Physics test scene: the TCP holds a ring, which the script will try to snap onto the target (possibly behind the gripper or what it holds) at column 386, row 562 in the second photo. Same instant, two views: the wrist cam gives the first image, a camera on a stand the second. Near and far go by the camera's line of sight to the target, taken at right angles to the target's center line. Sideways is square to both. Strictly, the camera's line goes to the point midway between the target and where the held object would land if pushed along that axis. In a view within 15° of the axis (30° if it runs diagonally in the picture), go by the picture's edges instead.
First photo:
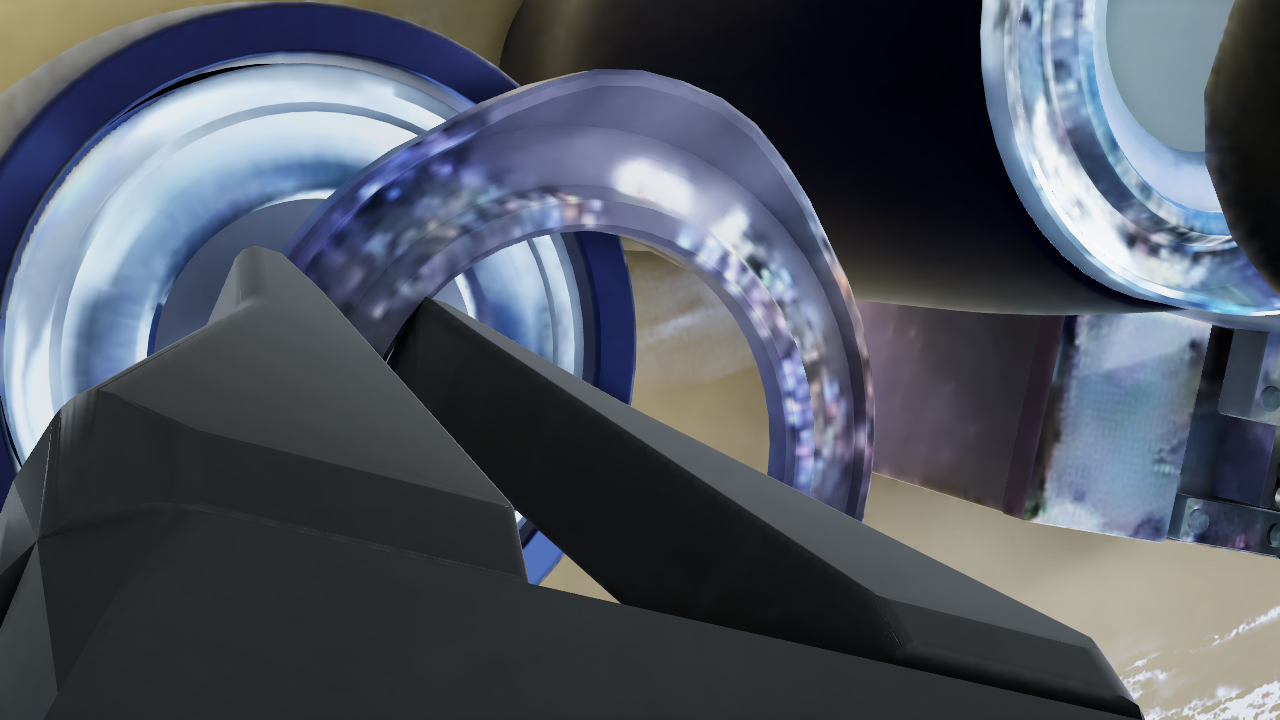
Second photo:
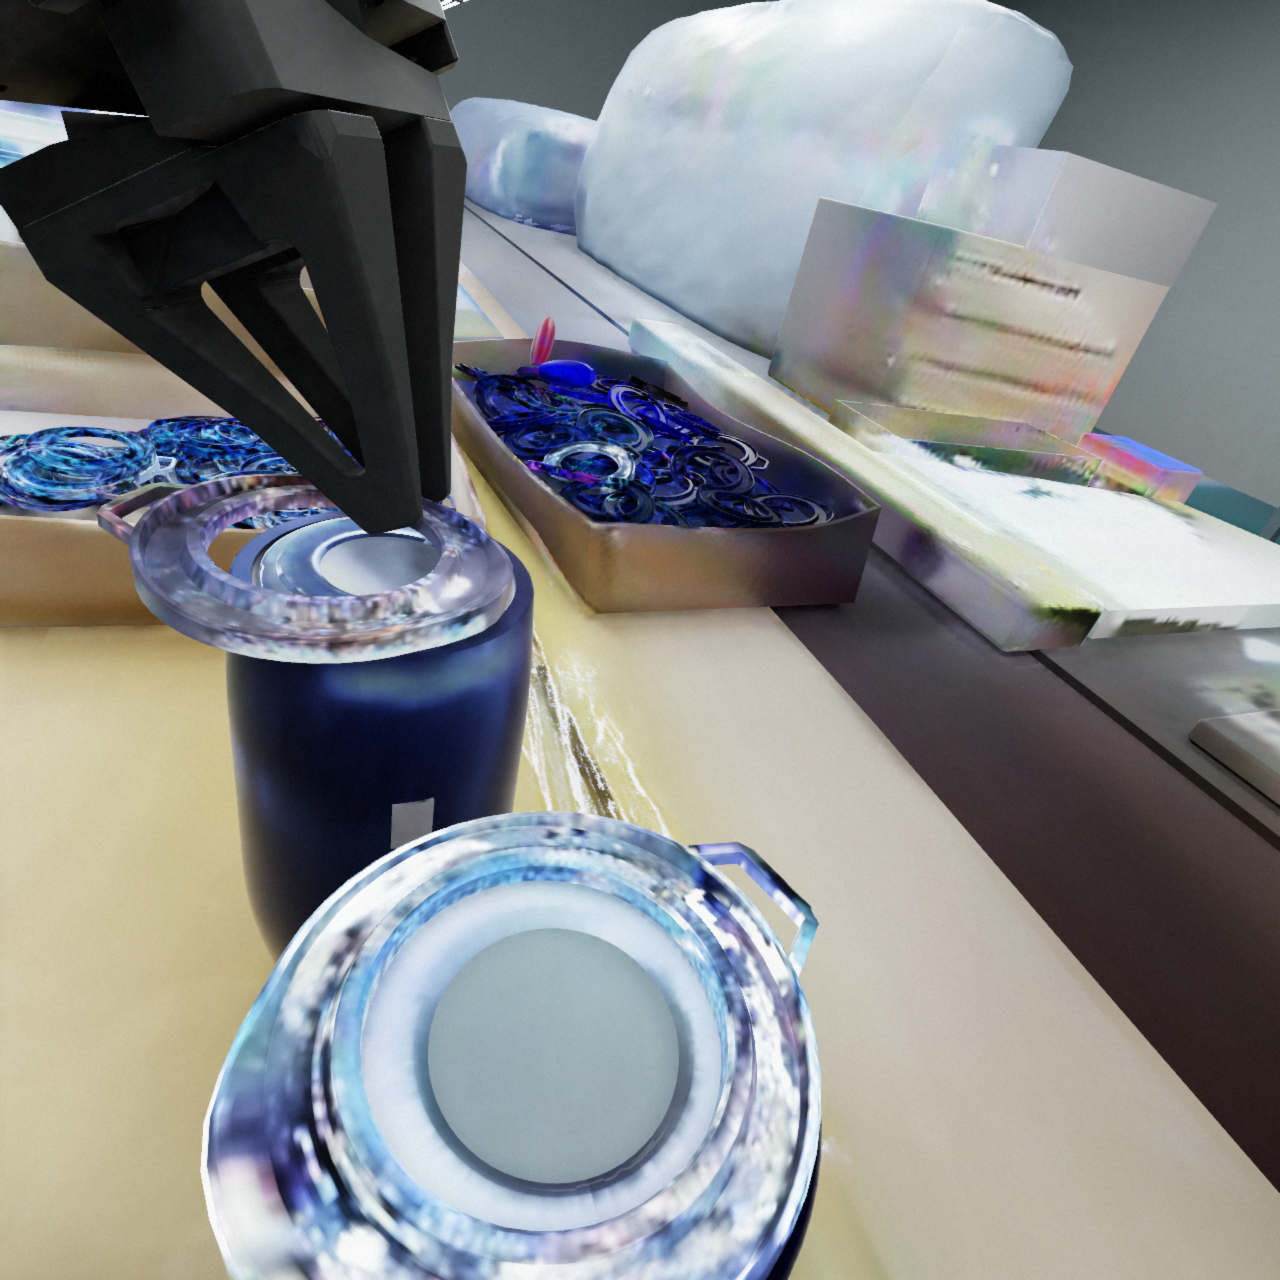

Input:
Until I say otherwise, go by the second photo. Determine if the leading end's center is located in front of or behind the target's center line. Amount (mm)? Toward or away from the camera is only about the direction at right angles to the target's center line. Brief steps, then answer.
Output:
The second photo: leading end at (319, 564), target at (386, 562)
The first photo: leading end at (563, 474), target at (329, 371)
Let g be the gap along the axis, d the offset away from the second photo's camera, and s the offset to the right in the second photo
s ≈ -14.4 mm
In the second photo it looks -1.1 mm out along the axis: 0.87 g + 0.49 d + 0.02 s = -1.1
In the first photo it looks 25.8 mm out along the axis: 0.26 g - 0.76 d - 0.59 s = 25.8
Solving: g = 10.0 mm, d = -19.4 mm
So: 19.4 mm in front
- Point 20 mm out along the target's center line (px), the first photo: (384, 396)
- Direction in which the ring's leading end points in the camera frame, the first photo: [-0.43, -0.10, 0.90]
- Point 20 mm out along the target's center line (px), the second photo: (388, 488)
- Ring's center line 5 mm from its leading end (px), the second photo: (319, 543)
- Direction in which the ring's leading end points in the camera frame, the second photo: [-0.21, 0.82, 0.53]
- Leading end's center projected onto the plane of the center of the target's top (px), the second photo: (321, 602)
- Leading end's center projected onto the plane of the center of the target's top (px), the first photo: (529, 458)

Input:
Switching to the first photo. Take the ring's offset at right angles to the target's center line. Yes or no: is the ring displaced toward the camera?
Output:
No
